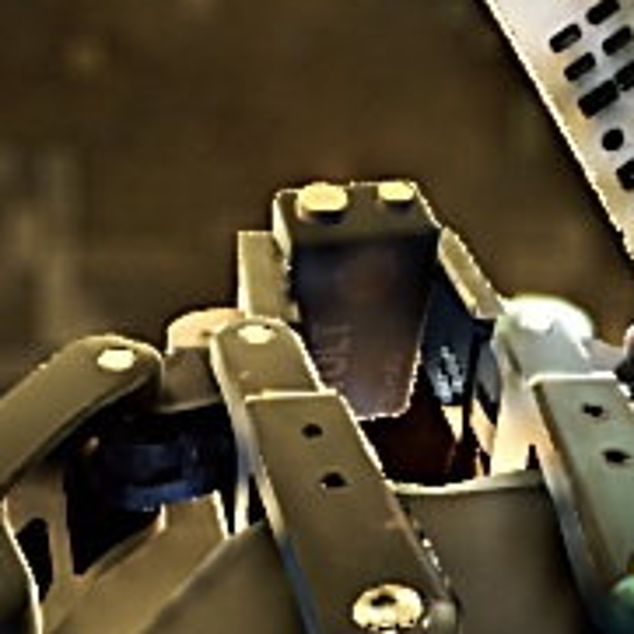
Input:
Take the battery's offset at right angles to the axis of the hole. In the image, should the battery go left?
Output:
No

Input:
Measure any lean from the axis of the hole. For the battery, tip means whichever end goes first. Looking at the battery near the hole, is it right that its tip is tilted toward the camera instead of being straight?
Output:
Yes

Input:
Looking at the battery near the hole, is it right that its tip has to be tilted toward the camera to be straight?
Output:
No

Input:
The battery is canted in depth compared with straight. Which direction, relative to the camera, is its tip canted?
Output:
Toward the camera
